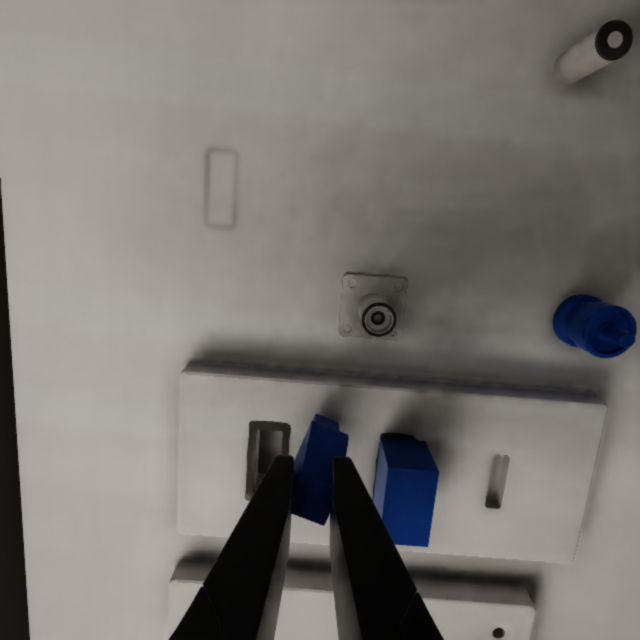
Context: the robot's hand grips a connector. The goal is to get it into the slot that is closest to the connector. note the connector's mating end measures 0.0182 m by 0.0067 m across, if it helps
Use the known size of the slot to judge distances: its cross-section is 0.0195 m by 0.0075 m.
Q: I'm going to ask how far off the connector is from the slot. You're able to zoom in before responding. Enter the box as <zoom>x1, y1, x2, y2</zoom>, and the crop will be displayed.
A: <zoom>190, 320, 420, 550</zoom>
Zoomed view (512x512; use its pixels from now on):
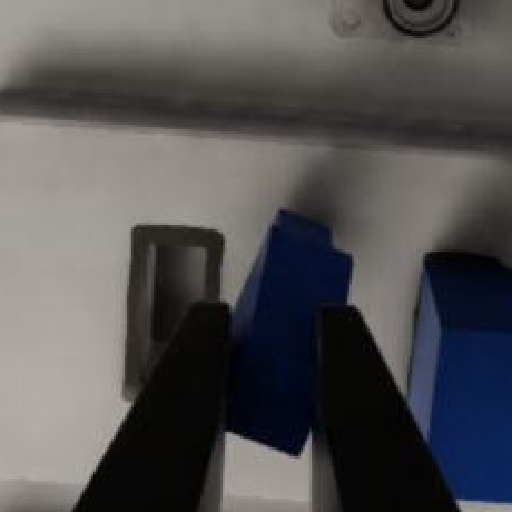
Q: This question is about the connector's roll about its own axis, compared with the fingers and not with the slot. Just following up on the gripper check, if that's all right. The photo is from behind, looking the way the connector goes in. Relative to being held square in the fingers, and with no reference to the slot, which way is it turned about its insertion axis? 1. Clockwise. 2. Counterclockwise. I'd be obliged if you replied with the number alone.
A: 1
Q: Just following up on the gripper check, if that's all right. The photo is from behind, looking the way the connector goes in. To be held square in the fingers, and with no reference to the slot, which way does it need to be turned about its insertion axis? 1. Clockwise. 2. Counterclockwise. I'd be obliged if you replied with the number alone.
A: 2
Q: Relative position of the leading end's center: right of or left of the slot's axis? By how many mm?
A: 12.1 mm right
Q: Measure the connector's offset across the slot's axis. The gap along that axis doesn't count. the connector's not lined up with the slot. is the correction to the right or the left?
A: to the left
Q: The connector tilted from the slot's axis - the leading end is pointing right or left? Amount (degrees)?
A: 0.3° left
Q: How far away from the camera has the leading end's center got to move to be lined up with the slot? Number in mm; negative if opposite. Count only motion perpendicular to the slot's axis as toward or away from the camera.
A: 7.9
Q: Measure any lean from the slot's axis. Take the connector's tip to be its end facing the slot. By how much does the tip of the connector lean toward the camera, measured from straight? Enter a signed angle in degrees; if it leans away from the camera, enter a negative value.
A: -2.7°
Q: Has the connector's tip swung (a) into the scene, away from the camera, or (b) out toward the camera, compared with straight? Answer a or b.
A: a
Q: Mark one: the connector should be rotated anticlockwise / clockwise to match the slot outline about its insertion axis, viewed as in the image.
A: anticlockwise
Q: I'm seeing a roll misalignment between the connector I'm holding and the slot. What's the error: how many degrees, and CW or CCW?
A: 18.0° CW
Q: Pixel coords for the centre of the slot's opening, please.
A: [172, 316]
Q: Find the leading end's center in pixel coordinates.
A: [276, 284]
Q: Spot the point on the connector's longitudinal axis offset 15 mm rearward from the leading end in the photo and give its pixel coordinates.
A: [275, 345]
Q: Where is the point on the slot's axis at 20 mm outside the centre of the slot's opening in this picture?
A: [150, 411]
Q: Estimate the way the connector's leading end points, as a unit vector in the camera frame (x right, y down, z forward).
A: [0.00, -0.17, 0.99]
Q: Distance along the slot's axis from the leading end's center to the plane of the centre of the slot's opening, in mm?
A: 3.2 mm
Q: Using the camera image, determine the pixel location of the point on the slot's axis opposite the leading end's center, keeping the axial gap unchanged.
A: [169, 329]
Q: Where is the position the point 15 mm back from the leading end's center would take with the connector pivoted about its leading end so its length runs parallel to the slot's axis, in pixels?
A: [273, 351]
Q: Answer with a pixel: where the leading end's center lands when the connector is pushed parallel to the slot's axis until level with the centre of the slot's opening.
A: [277, 271]
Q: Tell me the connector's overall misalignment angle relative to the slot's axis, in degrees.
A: 2.7
